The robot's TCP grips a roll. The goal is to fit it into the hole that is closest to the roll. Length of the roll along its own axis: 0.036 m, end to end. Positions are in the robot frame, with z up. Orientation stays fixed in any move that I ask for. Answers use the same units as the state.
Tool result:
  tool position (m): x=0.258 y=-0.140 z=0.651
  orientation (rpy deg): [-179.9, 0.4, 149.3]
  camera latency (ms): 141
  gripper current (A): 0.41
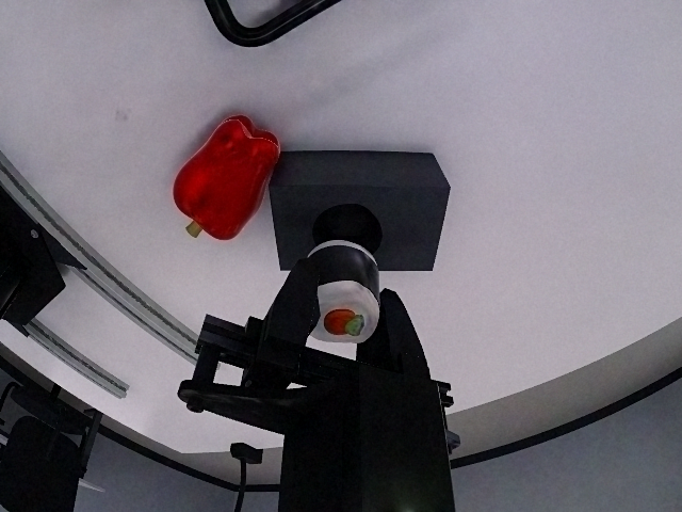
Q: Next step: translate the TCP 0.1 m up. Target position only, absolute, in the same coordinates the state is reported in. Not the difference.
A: x=0.258 y=-0.140 z=0.751

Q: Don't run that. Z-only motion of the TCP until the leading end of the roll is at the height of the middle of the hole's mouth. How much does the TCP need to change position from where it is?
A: x=0.000 y=0.000 z=-0.027
